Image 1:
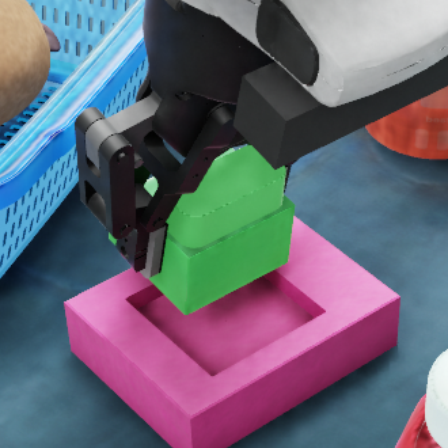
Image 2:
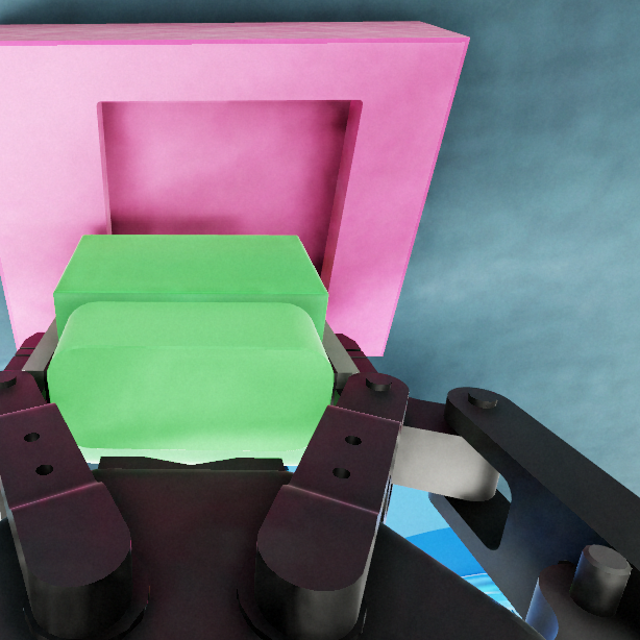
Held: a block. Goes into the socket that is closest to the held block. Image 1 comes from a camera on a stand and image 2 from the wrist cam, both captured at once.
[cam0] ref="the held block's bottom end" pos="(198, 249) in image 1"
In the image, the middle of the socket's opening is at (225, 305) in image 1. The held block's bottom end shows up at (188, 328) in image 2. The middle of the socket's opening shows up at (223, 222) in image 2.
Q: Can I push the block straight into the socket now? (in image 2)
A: No. Swing the block's rear end 7° farther from the camera, pivoting on its leading end. Shift the block 13 mm right and 32 mm closer to the camera. Then guide it straight in.
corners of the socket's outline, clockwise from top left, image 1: (124, 298), (237, 240), (326, 311), (212, 377)
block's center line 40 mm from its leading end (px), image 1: (202, 187)
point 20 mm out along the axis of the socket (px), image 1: (224, 272)
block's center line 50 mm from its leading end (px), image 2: (188, 438)
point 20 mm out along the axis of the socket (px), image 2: (229, 255)
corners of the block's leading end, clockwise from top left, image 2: (81, 234), (299, 235), (280, 409), (96, 406)
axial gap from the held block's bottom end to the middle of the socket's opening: 7 mm
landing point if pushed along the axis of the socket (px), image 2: (188, 315)
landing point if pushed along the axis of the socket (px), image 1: (199, 261)
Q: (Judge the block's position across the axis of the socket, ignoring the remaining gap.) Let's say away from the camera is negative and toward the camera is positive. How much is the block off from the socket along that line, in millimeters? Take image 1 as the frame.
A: -32 mm
